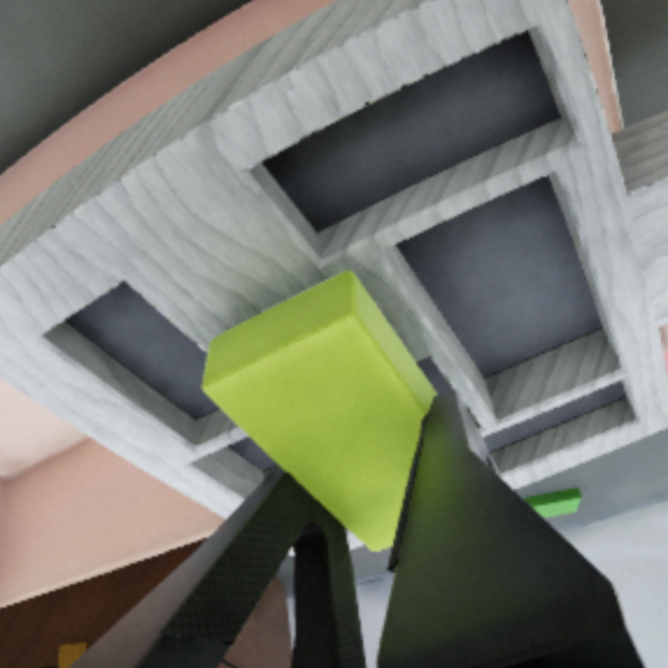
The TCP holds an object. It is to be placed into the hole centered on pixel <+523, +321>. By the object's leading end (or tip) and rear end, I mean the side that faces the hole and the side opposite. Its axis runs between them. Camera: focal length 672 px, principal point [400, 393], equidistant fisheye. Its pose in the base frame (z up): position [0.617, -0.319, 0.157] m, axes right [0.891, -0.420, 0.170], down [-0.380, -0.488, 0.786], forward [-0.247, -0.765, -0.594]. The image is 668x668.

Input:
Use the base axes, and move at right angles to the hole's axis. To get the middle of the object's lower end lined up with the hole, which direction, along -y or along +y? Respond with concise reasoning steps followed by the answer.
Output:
Move right ≈ 34.5 mm, along [0.98, -0.22, 0.00]
Move farther from the camera ≈ -3.1 mm, along [-0.22, -0.98, 0.00]
y: 34.5 × -0.22 + -3.1 × -0.98 = -4.6 mm
Final answer: -y
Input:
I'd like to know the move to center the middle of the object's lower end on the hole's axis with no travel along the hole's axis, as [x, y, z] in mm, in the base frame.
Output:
[34.3, -4.6, 0.0]
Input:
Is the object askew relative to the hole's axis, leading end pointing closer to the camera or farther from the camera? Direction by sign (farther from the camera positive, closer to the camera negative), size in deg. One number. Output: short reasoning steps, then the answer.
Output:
If it were straight, the object would be seen about 54° from end-on
It's seen about 46° from end-on
Its rear end leans 54 - 46 = 8° closer to the camera, so its leading end points farther from the camera
Final answer: 8
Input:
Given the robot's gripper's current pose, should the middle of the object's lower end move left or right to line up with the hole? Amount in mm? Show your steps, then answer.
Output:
Leading end at [361, 407], hole at [523, 321]
Gap along the axis ≈ 7.3 mm
Pushed straight in, it lands at [356, 377]
Its miss has a component of 177.8 px left
Scale that way ≈ 5.16 px/mm
Offset = 177.8 / 5.16 = 34.5 mm
Final answer: 34.5 mm right
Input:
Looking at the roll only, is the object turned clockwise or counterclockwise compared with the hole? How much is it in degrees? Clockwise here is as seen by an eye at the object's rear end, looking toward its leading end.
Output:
1° counterclockwise
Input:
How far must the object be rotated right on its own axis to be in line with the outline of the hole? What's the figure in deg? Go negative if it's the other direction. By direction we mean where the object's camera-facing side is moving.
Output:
1
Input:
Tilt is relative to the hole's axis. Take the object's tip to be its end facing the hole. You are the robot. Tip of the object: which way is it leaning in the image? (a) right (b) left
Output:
a
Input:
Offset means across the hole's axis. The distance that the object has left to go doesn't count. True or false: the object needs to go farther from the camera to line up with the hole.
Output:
False
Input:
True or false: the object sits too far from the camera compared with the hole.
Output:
True
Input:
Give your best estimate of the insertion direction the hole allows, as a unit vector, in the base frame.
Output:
[0.00, 0.00, -1.00]
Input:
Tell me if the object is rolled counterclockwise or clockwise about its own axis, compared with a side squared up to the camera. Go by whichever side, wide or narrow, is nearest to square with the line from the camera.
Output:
counterclockwise
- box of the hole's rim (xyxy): [378, 171, 625, 424]
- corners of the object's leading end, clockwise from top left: [207, 337], [350, 264], [485, 462], [368, 507]
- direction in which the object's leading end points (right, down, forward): [-0.09, -0.70, 0.71]
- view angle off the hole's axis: 51°
